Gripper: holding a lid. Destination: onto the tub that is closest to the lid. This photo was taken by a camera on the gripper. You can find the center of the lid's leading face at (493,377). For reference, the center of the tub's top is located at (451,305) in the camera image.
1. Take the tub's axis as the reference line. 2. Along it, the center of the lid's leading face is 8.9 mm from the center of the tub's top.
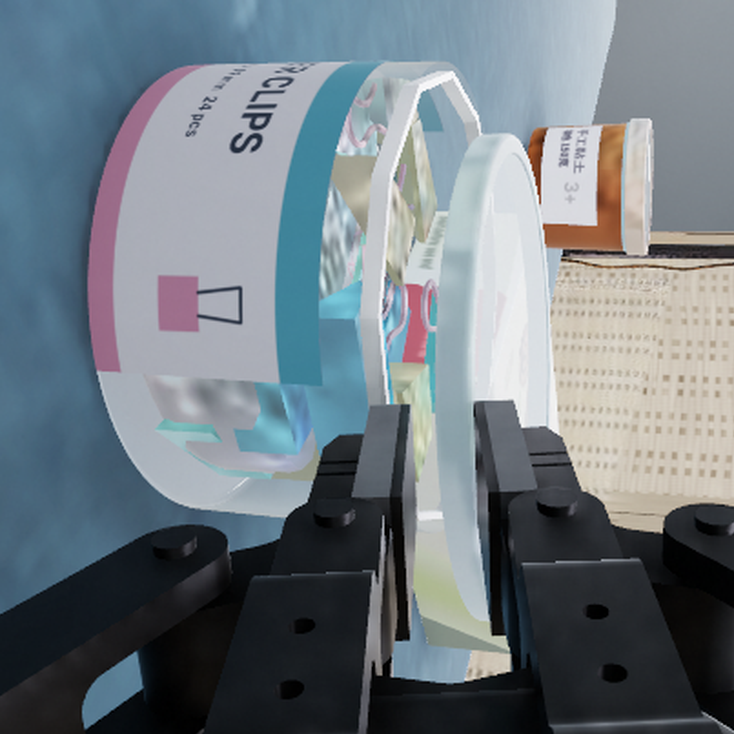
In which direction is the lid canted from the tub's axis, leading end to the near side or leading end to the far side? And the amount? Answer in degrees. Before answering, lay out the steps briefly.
If it were straight, the lid would be seen about 78° from end-on
It's seen about 79° from end-on
Its rear end leans 79 - 78 = 1° to the far side, so its leading end points to the near side
Final answer: Near side, 1 degree
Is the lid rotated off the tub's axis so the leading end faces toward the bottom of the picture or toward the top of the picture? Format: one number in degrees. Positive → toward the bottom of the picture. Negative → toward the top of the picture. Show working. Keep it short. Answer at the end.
Leading end at (493,377)
10 mm back along its center line: (539,377)
If it were straight, that would be at (539,379)
The difference has a component of 1.7 px toward the top of the picture
At about 4.67 px/mm, that's 1.7 / 4.67 = 0.4 mm
Its rear end leans asin(0.4 / 10) = 2° that way, so its leading end points toward the bottom of the picture
Final answer: 2
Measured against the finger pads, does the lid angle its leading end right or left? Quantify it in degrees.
Left, 76 degrees
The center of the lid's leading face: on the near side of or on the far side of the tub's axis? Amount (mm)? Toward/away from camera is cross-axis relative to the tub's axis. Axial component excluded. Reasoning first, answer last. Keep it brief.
Leading end at (493,377), tub at (451,305)
Gap along the axis ≈ 8.9 mm
Pushed straight on, it lands at (453,375)
Its miss has a component of 4.4 px to the far side
Scale that way ≈ 1.15 px/mm
Offset = 4.4 / 1.15 = 3.8 mm
Final answer: Far side, 3.8 mm
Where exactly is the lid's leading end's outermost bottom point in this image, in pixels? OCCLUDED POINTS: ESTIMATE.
(493,611)
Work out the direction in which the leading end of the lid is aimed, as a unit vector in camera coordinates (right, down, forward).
[-0.98, 0.00, 0.21]
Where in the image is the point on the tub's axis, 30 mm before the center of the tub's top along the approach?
(591,309)
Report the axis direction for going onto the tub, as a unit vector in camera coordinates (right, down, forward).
[-0.97, -0.04, 0.23]
